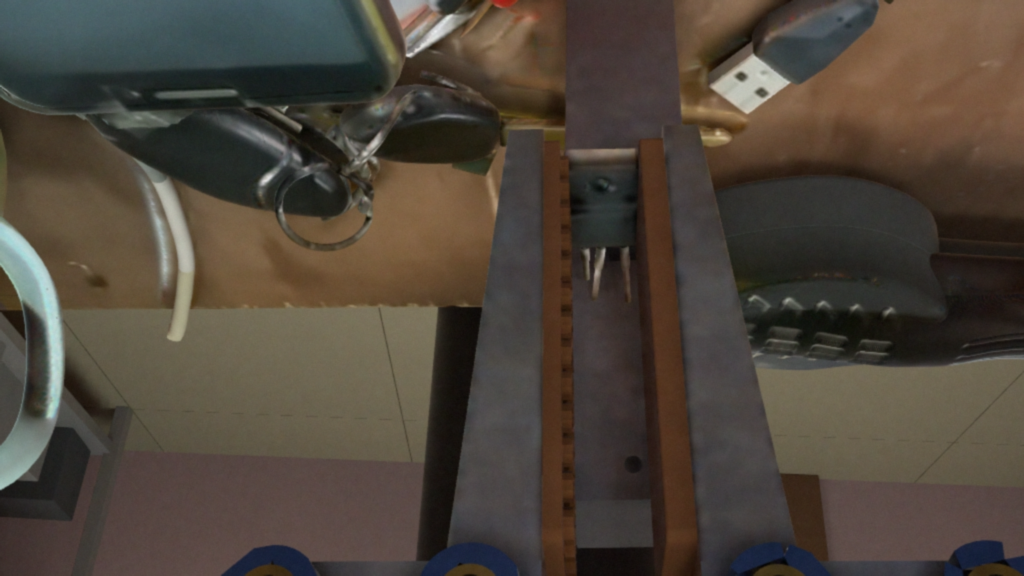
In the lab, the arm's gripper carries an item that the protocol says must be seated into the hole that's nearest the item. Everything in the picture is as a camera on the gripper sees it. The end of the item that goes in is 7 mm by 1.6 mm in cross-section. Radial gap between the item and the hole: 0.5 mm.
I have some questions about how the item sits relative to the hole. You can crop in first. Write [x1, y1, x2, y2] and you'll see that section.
[510, 150, 810, 450]
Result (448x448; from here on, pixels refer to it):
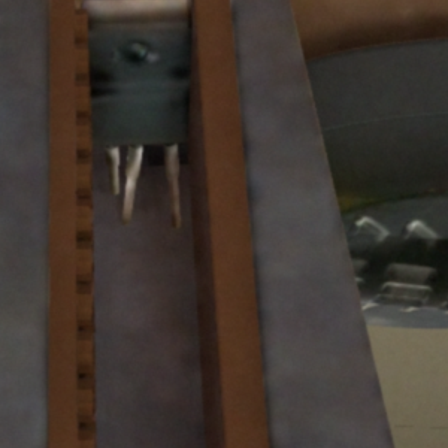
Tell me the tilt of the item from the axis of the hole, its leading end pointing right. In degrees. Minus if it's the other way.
-2
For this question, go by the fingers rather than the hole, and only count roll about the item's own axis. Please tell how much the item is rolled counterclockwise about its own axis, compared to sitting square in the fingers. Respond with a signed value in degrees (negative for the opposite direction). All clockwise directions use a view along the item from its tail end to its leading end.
-3
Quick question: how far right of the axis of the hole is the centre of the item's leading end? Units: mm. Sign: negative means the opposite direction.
-3.6
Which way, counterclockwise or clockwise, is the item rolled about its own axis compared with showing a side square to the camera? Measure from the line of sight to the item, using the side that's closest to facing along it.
clockwise
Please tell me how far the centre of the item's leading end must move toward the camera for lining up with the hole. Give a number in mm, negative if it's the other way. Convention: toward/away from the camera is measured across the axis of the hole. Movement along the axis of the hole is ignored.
-9.2
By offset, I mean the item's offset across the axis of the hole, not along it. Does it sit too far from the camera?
No.
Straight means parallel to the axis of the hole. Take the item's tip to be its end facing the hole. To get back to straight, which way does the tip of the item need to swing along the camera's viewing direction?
Away from the camera
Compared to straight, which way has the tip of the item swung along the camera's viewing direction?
Toward the camera
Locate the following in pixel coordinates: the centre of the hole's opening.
(175, 155)
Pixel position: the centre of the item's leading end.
(151, 225)
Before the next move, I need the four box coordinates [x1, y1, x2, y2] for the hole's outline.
[138, 143, 213, 166]
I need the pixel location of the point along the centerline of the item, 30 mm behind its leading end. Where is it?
(126, 28)
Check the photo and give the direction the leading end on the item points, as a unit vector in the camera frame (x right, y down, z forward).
[0.15, 0.58, 0.80]
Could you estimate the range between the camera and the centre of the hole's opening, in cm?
16.2 cm
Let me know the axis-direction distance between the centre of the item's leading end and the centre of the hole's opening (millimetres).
1.8 mm
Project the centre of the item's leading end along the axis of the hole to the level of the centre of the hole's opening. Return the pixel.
(153, 234)
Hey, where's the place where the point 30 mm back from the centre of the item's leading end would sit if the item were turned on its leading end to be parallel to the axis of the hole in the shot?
(120, 48)
